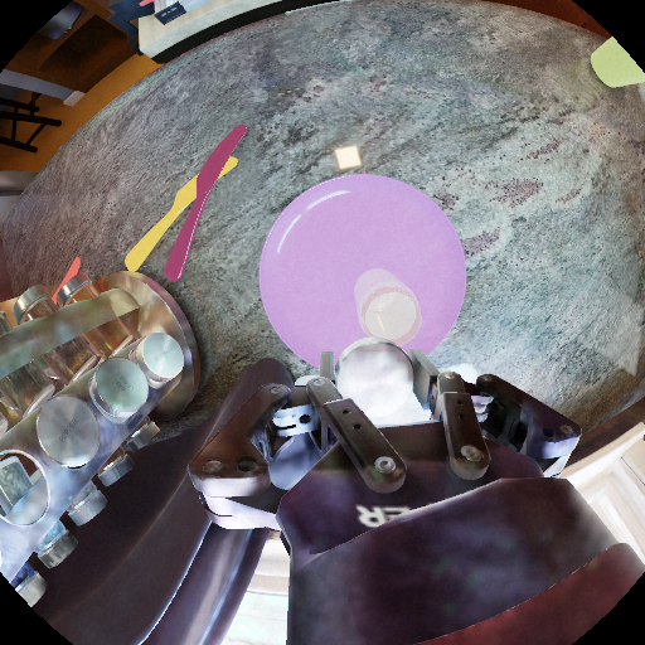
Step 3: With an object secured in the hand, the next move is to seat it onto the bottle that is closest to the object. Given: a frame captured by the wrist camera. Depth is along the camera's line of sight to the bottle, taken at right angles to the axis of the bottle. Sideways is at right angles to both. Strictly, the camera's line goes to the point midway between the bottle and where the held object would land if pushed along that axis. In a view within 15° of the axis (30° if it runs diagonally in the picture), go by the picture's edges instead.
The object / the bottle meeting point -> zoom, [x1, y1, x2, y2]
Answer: [240, 250, 460, 470]
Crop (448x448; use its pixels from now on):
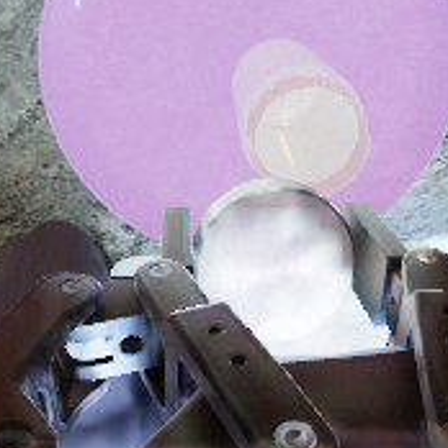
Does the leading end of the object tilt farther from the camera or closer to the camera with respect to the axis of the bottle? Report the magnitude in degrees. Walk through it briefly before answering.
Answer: Leading end at [269, 253]
10 mm back along its center line: [275, 264]
If it were straight, that would be at [272, 270]
The difference has a component of 4.8 px closer to the camera
At about 3.15 px/mm, that's 4.8 / 3.15 = 1.5 mm
Its tail end leans asin(1.5 / 10) = 9° that way, so its leading end points farther from the camera
Answer: farther, 9 degrees
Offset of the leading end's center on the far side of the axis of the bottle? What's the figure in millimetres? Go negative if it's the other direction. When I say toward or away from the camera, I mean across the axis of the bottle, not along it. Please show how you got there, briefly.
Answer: Leading end at [269, 253], bottle at [310, 142]
Gap along the axis ≈ 22.4 mm
Pushed straight on, it lands at [263, 220]
Its miss has a component of 58.7 px farther from the camera
Scale that way ≈ 2.92 px/mm
Offset = 58.7 / 2.92 = 20.1 mm
Answer: 20.1
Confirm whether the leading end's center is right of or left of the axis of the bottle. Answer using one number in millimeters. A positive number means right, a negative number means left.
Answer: -22.0
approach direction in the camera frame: [0.07, -0.31, 0.95]
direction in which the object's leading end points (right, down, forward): [0.01, -0.13, 0.99]
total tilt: 12 degrees
